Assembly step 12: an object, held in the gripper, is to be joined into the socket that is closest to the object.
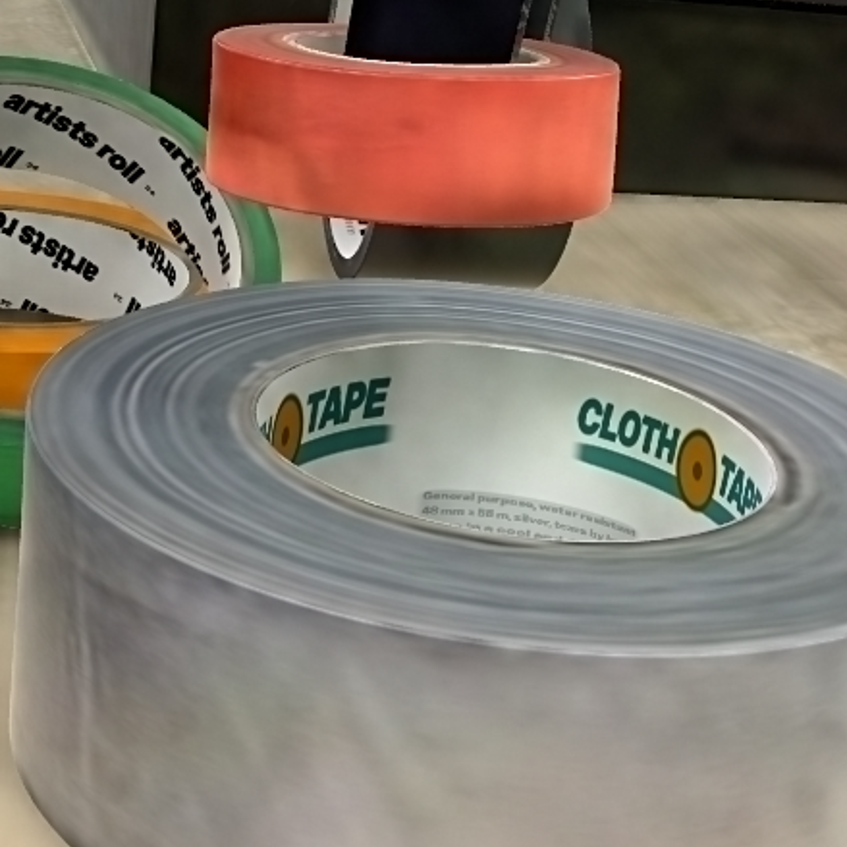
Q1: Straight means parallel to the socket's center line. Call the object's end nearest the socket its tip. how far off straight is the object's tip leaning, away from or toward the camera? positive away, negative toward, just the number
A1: -5°
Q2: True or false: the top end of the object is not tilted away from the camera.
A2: False
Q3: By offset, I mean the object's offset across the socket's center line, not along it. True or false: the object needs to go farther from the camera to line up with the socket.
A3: True
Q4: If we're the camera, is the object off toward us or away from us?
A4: toward us
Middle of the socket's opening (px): [517, 433]
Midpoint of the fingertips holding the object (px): [438, 112]
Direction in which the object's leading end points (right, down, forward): [-0.09, 0.97, 0.25]
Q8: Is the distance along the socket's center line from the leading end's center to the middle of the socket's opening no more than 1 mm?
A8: No
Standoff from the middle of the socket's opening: 38.6 mm
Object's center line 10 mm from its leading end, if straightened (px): [417, 114]
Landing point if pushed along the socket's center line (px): [379, 454]
